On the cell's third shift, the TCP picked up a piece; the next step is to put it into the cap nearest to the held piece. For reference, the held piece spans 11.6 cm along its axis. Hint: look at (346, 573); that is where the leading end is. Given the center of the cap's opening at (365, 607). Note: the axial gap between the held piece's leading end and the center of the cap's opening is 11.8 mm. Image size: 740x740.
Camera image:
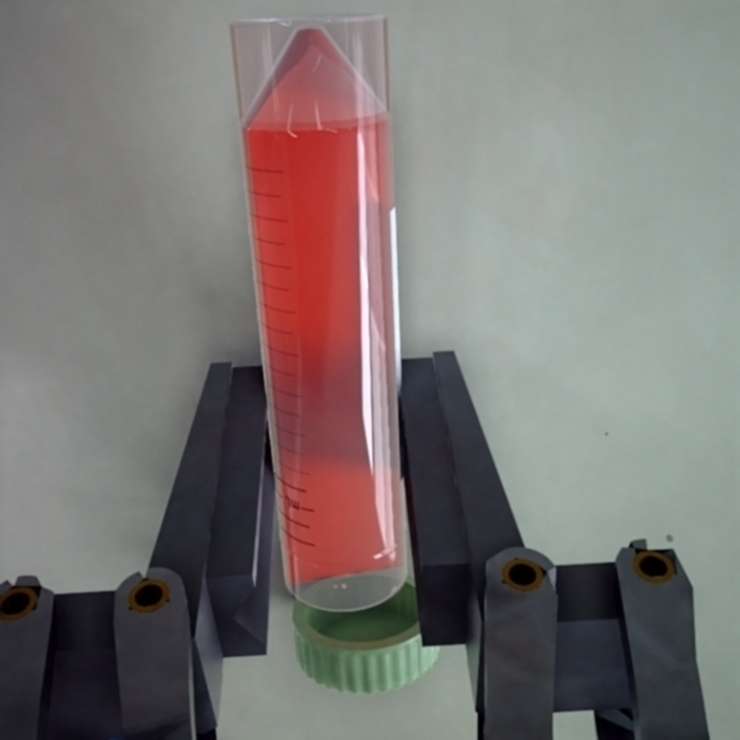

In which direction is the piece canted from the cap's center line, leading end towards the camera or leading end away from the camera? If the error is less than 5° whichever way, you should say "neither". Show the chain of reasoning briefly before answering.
If it were straight, the piece would be seen about 60° from end-on
It's seen about 53° from end-on
Its rear end leans 60 - 53 = 7° towards the camera, so its leading end points away from the camera
=> away

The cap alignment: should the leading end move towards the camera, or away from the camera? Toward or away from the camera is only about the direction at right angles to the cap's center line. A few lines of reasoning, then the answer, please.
Leading end at (346, 573), cap at (365, 607)
Gap along the axis ≈ 11.8 mm
Pushed straight in, it lands at (349, 619)
Its miss has a component of 10.7 px towards the camera
Scale that way ≈ 2.41 px/mm
Offset = 10.7 / 2.41 = 4.4 mm
=> away

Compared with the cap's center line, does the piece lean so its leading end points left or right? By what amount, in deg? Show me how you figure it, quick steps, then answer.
Leading end at (346, 573)
50 mm back along its center line: (332, 370)
If it were straight, that would be at (329, 359)
The difference has a component of 2.8 px right
At about 4.9 px/mm, that's 2.8 / 4.9 = 0.6 mm
Its rear end leans asin(0.6 / 50) = 1° that way, so its leading end points left
=> 1° left

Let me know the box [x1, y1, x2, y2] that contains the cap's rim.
[305, 576, 424, 642]

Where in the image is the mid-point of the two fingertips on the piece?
(336, 405)

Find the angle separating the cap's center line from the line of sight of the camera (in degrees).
58

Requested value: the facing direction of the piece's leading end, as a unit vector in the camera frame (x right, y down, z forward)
[0.04, 0.91, 0.41]
